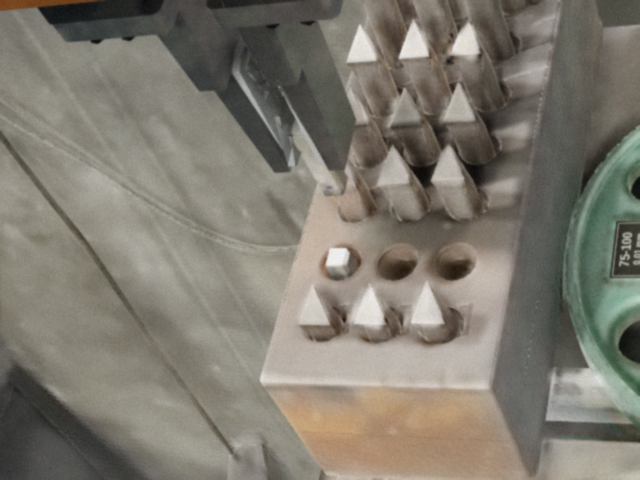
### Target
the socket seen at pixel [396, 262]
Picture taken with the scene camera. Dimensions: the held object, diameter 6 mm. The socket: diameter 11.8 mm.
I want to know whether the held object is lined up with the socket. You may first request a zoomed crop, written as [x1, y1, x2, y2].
[250, 90, 450, 290]
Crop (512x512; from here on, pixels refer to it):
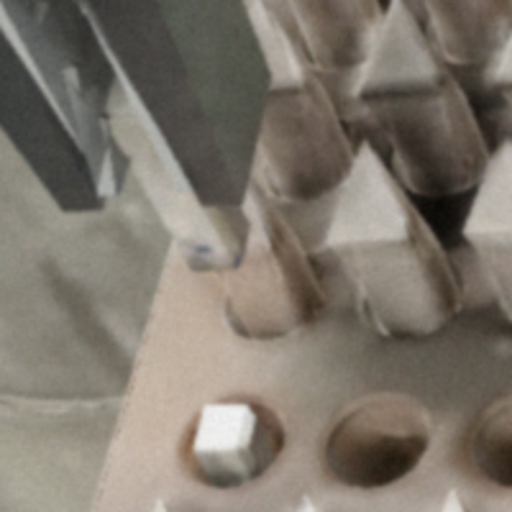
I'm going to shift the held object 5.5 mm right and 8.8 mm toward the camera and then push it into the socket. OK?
No. Tilt the held object's rear end 4.0° away from the camera, pivoting on its lower end. Then make that move, and push it straight in.
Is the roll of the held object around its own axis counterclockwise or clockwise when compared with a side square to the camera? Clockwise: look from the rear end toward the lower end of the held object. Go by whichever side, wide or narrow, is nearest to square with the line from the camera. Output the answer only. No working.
Clockwise
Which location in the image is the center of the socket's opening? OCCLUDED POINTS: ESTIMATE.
[375, 440]
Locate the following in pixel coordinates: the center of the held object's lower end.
[223, 246]
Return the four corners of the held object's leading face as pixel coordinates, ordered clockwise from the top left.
[202, 224], [255, 222], [245, 269], [192, 271]
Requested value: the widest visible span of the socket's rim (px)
110 px
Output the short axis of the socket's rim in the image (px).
83 px
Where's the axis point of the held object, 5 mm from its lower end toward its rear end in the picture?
[208, 219]
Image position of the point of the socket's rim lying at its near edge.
[394, 479]
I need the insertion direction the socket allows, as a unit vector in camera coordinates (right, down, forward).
[0.32, 0.60, 0.74]
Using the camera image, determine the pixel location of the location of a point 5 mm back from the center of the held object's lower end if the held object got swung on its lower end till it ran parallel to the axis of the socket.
[208, 216]
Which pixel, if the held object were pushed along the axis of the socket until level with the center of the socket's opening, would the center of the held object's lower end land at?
[304, 408]
